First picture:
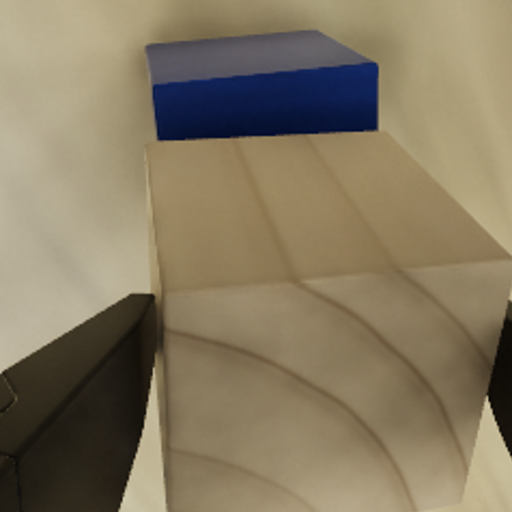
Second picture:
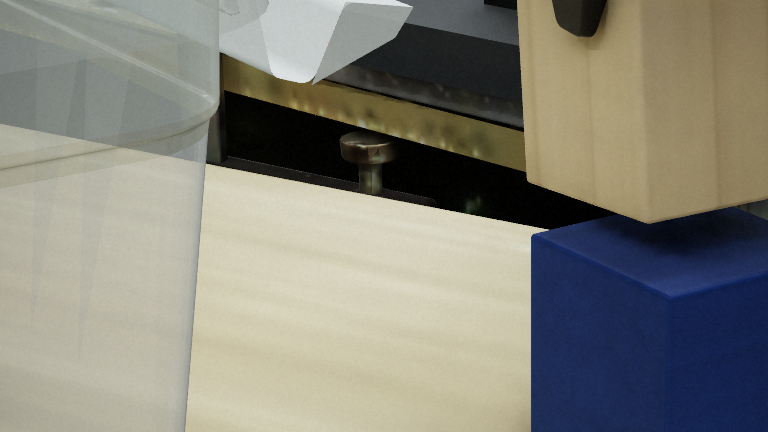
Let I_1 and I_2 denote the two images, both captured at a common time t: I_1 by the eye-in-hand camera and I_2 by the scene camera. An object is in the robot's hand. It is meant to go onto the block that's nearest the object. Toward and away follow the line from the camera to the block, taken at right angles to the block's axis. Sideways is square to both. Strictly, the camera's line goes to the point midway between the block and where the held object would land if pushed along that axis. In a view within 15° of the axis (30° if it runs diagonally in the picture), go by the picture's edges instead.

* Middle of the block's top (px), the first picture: (275, 182)
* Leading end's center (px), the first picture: (266, 241)
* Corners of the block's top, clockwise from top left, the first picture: (150, 84), (380, 61), (379, 263), (175, 296)
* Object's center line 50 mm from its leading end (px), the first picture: (336, 415)
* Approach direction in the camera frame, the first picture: [-0.21, -0.32, 0.92]
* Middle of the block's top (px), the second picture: (687, 241)
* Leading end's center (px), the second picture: (679, 183)
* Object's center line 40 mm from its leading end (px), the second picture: (672, 11)
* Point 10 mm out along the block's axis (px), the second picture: (688, 200)
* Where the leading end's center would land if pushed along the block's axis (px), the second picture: (678, 227)
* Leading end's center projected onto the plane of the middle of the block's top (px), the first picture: (257, 221)

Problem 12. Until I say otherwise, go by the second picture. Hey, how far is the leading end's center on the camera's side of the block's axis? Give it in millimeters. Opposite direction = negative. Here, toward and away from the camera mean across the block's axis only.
-10.3

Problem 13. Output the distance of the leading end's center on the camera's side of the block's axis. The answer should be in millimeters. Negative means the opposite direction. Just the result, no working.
-10.3

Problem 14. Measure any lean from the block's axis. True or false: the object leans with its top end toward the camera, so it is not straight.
False

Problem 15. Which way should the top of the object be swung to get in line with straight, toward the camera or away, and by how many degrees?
Toward the camera, 4°

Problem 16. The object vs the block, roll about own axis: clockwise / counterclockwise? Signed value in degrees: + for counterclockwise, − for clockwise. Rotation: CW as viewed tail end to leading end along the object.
-4
